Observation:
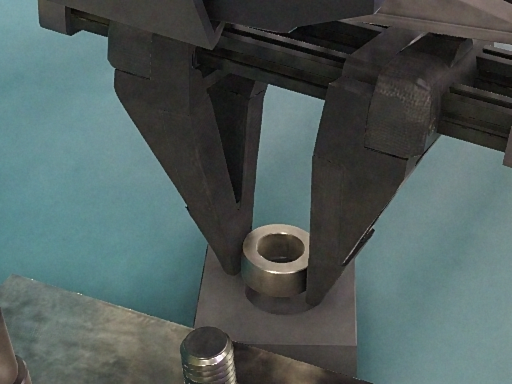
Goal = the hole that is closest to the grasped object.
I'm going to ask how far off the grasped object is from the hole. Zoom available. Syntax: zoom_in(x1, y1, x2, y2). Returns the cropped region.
zoom_in(170, 160, 340, 330)
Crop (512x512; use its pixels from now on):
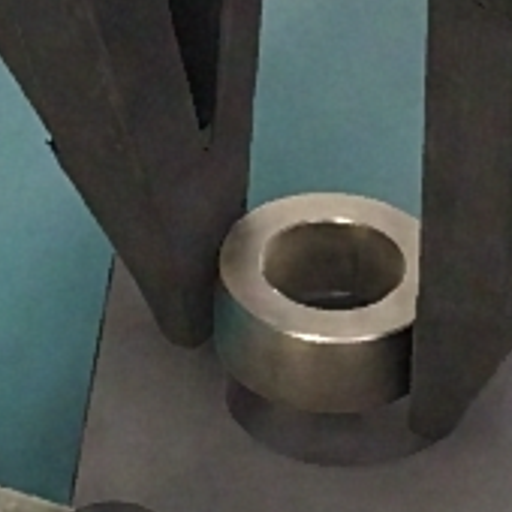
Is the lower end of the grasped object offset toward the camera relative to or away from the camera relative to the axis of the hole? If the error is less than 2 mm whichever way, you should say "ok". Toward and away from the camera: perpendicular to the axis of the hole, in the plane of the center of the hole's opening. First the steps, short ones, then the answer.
Bottom at [328, 337], hole at [349, 378]
Gap along the axis ≈ 5.6 mm
Pushed straight in, it lands at [330, 375]
Its miss has a component of 3.5 px away from the camera
Scale that way ≈ 6.11 px/mm
Offset = 3.5 / 6.11 = 0.6 mm
Answer: ok
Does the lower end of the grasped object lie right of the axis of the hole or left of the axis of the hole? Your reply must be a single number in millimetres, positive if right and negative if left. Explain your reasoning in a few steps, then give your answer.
Bottom at [328, 337], hole at [349, 378]
Gap along the axis ≈ 5.6 mm
Pushed straight in, it lands at [330, 375]
Its miss has a component of 19.4 px left
Scale that way ≈ 9.05 px/mm
Offset = 19.4 / 9.05 = 2.1 mm
Answer: -2.1
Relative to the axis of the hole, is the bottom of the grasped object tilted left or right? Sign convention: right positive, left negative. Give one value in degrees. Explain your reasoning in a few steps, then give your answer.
Bottom at [328, 337]
10 mm back along its center line: [332, 266]
If it were straight, that would be at [324, 266]
The difference has a component of 7.8 px right
At about 9.32 px/mm, that's 7.8 / 9.32 = 0.8 mm
Its rear end leans asin(0.8 / 10) = 5° that way, so its bottom points left
Answer: -5
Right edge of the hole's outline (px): [476, 372]
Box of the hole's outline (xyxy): [223, 295, 476, 467]
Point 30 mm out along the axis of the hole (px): [340, 163]
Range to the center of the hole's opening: 30.4 cm
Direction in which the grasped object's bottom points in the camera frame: [-0.03, 0.81, 0.59]
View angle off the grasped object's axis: 49°
